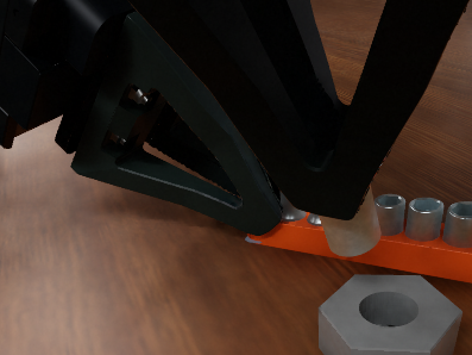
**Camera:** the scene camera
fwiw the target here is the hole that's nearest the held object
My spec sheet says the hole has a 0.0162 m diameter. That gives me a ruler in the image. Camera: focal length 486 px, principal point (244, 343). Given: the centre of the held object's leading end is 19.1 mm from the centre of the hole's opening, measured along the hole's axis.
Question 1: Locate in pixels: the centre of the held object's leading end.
(354, 239)

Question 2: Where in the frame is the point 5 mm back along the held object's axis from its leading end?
(351, 225)

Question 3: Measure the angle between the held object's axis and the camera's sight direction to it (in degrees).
51°

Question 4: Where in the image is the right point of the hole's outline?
(419, 310)

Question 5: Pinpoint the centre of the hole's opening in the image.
(388, 308)

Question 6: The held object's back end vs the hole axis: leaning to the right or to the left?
left

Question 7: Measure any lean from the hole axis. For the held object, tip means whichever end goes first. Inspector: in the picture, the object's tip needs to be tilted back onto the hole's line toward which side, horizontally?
Left

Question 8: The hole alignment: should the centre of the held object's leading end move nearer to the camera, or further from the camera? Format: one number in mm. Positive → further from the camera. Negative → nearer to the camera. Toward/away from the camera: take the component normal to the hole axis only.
-4.3

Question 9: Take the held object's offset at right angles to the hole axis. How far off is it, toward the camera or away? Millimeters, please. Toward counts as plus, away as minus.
-4.3 mm

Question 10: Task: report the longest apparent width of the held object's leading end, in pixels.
54 px

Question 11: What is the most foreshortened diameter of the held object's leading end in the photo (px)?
33 px

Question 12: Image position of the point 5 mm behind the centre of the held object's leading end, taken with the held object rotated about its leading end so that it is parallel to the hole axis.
(355, 222)

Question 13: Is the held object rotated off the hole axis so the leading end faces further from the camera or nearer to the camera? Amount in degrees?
further, 11°

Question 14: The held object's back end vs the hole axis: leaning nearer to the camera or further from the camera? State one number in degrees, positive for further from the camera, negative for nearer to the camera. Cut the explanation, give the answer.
-11

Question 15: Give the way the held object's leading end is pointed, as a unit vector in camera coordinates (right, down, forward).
[0.36, 0.60, 0.71]
